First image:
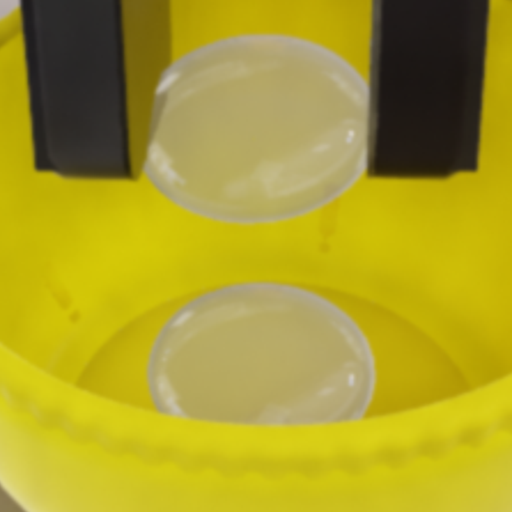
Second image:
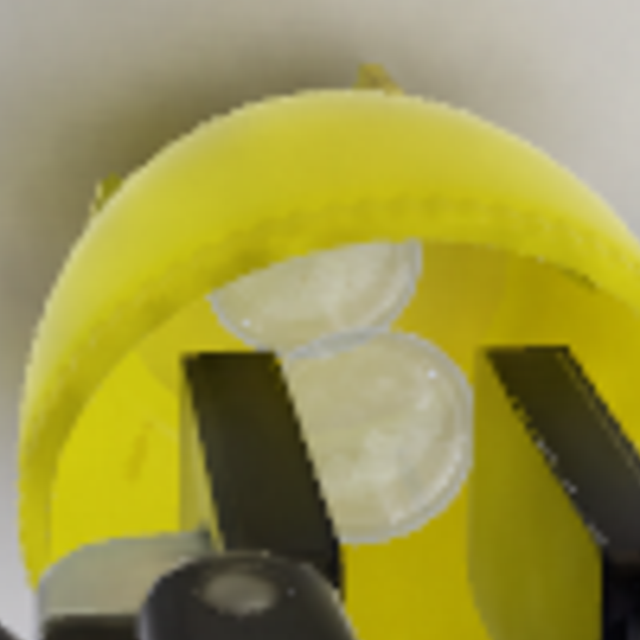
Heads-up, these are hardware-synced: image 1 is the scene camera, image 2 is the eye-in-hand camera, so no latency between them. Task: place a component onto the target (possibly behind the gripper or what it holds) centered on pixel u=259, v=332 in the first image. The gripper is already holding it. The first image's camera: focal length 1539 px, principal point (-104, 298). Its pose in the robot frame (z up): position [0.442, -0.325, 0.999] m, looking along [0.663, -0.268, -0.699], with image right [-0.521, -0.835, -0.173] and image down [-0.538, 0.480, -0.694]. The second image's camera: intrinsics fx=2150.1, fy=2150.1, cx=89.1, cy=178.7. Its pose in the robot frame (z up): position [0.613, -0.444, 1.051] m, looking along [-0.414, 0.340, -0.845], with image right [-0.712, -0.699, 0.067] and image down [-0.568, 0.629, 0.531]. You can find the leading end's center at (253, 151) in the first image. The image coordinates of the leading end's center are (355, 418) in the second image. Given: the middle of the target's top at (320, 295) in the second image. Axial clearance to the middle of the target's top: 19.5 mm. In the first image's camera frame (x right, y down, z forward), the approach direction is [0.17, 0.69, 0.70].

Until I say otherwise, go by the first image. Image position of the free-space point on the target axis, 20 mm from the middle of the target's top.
(256, 160)
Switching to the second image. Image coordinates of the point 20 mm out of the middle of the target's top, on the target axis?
(359, 437)
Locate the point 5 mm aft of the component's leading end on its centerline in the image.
(365, 457)
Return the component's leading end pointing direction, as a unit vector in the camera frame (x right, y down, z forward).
[-0.06, -0.51, 0.86]
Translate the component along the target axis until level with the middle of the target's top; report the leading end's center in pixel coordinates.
(317, 281)
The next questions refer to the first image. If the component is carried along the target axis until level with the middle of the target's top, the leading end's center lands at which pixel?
(256, 319)
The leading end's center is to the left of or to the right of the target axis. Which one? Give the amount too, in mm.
0.2 mm left
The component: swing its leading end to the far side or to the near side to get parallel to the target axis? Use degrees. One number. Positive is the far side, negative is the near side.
1
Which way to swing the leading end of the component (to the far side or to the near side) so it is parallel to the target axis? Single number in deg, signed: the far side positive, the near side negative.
1
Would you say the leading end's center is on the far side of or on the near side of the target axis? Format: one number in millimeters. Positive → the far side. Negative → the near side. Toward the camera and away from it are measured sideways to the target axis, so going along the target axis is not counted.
1.6
